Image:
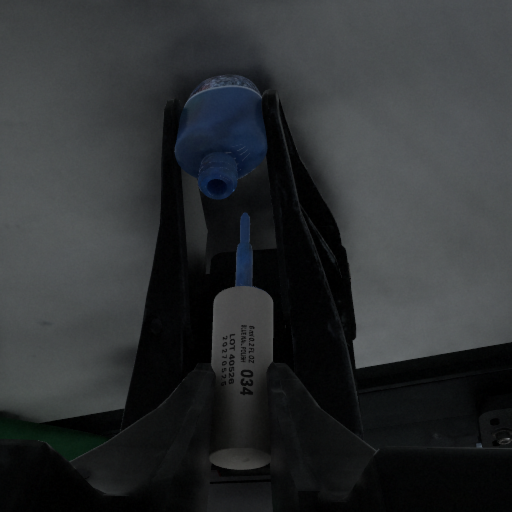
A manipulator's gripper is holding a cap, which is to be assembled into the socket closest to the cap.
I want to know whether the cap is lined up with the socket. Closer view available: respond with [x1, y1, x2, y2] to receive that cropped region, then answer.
[140, 140, 290, 290]
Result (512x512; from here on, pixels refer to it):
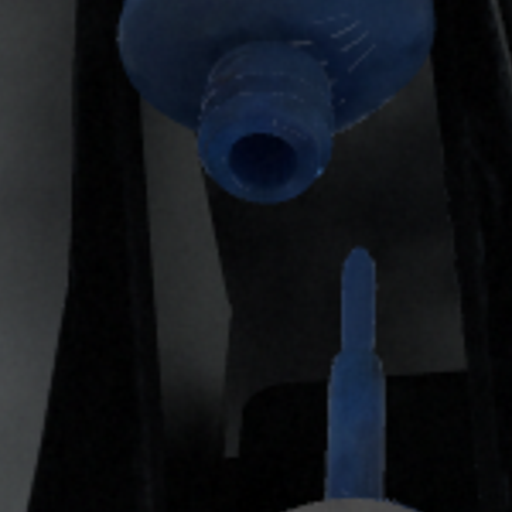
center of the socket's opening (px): (262, 161)
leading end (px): (359, 252)
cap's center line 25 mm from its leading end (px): (355, 466)
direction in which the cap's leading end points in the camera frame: [0.00, -0.77, 0.63]
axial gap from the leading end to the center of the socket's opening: 5.8 mm
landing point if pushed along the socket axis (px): (360, 211)
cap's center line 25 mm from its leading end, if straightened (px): (353, 453)

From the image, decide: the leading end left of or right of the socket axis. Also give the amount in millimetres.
right, 9.5 mm

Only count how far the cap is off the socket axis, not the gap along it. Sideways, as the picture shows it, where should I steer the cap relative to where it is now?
Further left

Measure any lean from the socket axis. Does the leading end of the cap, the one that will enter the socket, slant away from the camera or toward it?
toward

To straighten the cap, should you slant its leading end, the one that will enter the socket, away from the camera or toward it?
away

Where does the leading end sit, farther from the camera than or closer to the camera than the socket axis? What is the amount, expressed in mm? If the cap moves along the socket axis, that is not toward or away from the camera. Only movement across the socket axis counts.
farther, 5.5 mm
